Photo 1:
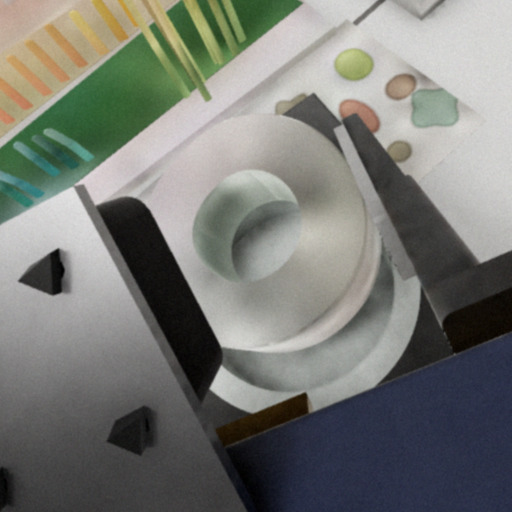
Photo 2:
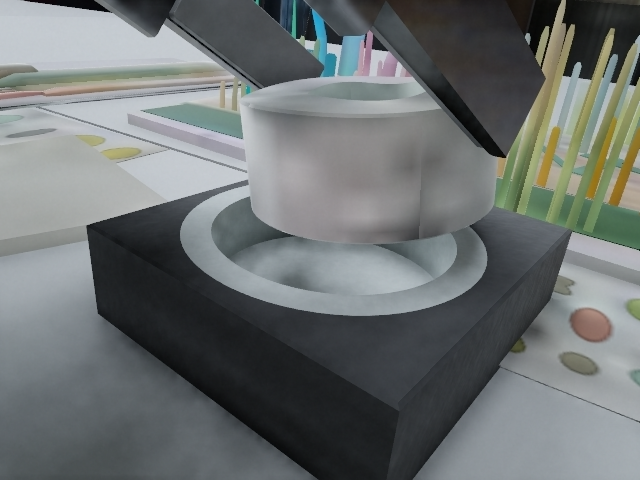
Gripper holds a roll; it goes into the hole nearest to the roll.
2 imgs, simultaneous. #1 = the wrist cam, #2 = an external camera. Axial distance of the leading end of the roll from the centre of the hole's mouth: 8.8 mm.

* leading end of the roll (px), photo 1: x=277, y=247
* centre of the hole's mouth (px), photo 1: x=289, y=285
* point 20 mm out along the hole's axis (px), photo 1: x=275, y=267
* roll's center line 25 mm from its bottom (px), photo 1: x=250, y=228
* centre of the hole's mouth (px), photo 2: x=334, y=230
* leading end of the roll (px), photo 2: x=370, y=196
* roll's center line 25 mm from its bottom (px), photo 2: x=369, y=104
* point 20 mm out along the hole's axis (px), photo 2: x=341, y=160
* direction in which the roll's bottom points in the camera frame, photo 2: [0.05, 0.91, 0.40]
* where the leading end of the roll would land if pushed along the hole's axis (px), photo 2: x=366, y=225
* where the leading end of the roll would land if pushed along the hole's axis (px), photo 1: x=283, y=256
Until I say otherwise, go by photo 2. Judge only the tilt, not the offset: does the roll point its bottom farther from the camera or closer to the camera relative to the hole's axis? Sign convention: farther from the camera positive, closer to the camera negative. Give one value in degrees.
-1
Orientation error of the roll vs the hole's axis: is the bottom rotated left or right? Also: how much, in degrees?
right, 8°
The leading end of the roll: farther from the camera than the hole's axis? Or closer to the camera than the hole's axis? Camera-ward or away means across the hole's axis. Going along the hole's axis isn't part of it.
farther
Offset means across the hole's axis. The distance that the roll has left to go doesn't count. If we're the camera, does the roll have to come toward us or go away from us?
toward us
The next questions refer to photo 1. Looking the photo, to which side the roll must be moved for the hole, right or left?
Right
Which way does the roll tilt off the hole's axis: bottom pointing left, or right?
right
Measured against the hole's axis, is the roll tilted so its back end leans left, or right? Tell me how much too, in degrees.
left, 4°
